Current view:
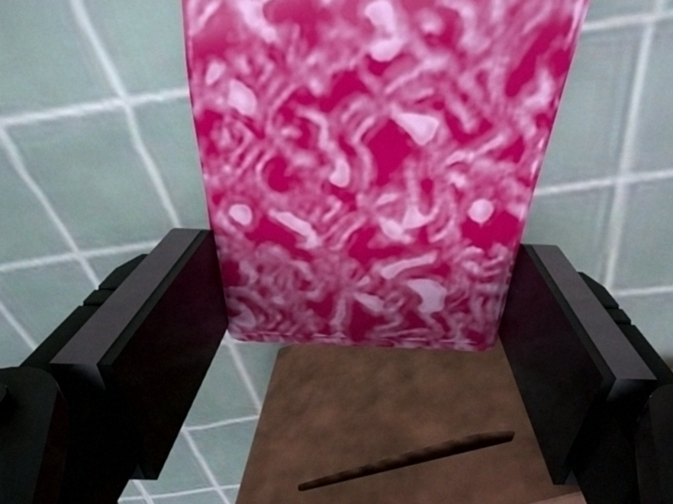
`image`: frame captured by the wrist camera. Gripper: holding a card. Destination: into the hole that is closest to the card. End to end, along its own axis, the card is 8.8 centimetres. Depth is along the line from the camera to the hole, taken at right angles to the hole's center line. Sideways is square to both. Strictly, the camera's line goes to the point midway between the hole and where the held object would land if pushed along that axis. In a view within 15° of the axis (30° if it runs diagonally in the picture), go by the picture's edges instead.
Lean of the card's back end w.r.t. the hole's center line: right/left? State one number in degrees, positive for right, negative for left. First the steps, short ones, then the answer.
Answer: Leading end at (363, 346)
50 mm back along its center line: (384, 102)
If it were straight, that would be at (235, 126)
The difference has a component of 133.3 px right
At about 6.27 px/mm, that's 133.3 / 6.27 = 21.3 mm
Its back end leans asin(21.3 / 50) = 25° that way, so its leading end points left
Answer: 25
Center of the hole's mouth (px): (400, 459)
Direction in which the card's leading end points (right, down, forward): [-0.10, 0.84, 0.53]
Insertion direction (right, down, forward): [0.37, 0.78, 0.51]
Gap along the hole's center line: 40.1 mm
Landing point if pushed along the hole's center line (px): (425, 452)
